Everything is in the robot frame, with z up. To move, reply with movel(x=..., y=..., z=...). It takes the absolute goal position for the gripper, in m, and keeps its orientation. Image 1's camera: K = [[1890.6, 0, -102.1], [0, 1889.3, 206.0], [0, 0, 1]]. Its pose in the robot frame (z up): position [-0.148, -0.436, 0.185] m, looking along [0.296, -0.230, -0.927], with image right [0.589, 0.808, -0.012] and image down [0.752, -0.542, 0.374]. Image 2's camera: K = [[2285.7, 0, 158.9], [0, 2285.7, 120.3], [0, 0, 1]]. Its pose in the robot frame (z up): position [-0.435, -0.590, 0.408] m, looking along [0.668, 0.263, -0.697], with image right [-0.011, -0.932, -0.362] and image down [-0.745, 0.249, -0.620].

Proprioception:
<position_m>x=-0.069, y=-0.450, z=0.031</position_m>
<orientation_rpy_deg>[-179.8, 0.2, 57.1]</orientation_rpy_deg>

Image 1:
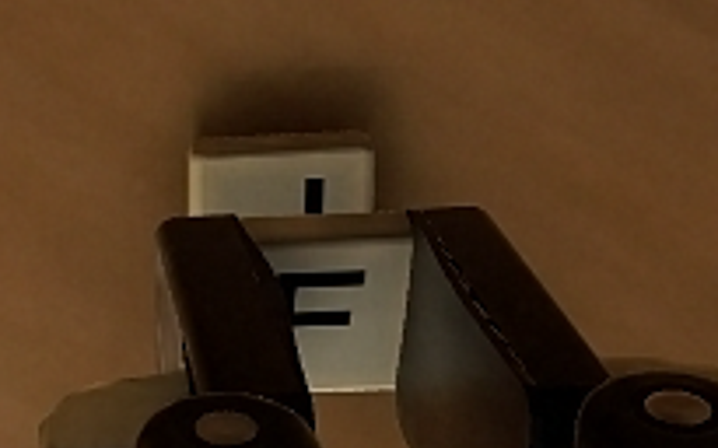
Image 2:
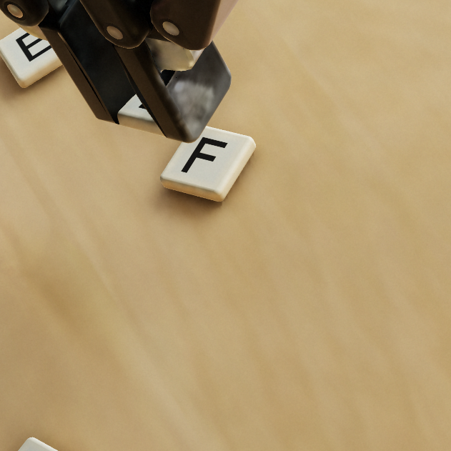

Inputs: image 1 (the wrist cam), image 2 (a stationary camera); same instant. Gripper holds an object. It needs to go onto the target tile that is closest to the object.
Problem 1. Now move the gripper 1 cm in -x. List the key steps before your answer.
Now at x=-0.069, y=-0.450, z=0.031
Move by x=-0.010, y=0.000, z=0.000
x: -0.069 - 0.010 = -0.079
y: -0.450 + 0.000 = -0.450
z: 0.031 + 0.000 = 0.031
Answer: movel(x=-0.079, y=-0.450, z=0.031)
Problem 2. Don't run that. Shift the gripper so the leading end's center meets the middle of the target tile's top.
movel(x=-0.064, y=-0.451, z=0.007)
